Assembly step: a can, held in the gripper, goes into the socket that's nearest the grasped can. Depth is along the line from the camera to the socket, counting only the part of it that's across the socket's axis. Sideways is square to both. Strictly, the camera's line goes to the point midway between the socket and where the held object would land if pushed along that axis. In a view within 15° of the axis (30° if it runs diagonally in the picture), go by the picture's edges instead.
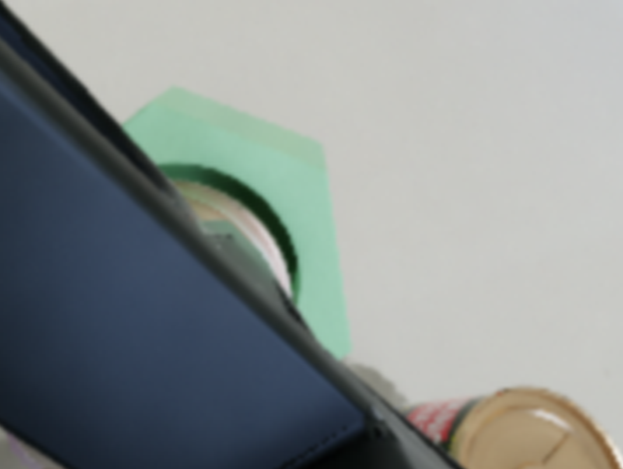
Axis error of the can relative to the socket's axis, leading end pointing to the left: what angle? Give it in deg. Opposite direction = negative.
-6.8

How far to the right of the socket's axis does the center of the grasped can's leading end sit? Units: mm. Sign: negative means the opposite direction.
0

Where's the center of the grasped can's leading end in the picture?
x=175, y=293

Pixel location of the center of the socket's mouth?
x=180, y=277

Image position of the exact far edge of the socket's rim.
x=138, y=376

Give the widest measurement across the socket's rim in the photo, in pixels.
237

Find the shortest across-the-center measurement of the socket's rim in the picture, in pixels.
220

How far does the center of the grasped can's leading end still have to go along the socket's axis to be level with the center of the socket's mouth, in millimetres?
Hard to tell from this far: about 8 to 30 mm. A closer look would settle it.

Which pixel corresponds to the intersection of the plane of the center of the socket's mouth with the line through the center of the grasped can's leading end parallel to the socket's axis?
x=182, y=276

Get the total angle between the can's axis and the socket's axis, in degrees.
7.1
